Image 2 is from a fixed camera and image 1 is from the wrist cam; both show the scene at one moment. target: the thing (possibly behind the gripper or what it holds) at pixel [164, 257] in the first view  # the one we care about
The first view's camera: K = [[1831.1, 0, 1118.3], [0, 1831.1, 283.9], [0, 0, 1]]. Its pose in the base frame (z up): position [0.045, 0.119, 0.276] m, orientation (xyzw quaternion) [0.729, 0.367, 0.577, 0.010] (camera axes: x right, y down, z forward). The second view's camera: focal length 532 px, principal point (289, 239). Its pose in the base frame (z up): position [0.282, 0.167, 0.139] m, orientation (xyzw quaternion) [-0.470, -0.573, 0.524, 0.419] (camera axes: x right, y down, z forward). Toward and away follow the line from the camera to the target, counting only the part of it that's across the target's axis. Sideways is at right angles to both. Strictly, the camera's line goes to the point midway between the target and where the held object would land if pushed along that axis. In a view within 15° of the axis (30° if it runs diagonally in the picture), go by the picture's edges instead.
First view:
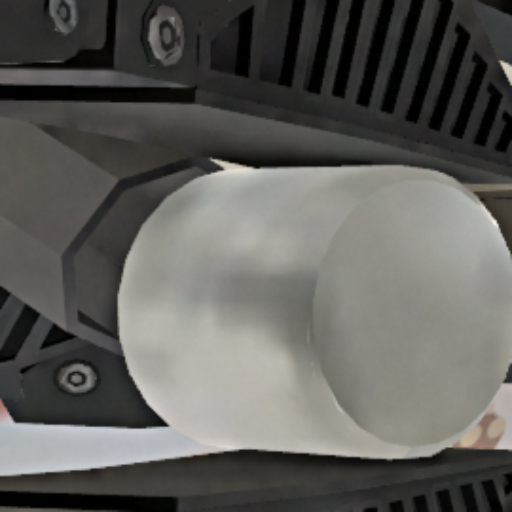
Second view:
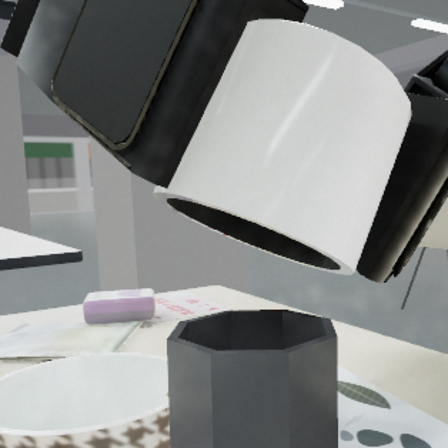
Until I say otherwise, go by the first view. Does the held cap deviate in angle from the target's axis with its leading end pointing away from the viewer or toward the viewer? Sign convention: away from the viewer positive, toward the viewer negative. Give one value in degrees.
15
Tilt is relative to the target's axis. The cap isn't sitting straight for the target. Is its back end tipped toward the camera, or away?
Toward
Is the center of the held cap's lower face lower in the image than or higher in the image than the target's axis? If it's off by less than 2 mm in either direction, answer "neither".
neither
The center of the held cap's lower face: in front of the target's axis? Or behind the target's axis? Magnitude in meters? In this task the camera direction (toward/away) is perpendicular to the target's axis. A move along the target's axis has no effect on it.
in front, 0.0002 m
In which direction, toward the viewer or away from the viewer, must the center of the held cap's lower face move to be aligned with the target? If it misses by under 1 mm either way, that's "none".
none
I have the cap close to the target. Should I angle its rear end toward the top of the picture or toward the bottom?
Bottom
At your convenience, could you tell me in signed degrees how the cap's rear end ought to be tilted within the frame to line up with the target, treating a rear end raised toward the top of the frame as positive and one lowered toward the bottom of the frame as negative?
-21°
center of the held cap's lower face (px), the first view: (246, 308)
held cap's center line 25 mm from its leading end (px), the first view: (417, 312)
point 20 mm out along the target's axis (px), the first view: (287, 338)
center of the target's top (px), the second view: (253, 328)
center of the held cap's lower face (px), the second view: (253, 236)
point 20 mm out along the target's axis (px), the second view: (251, 190)
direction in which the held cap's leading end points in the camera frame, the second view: [-0.36, 0.92, -0.13]
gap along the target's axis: 0.0134 m
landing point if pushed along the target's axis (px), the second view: (255, 327)
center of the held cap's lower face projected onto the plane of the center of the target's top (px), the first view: (164, 255)
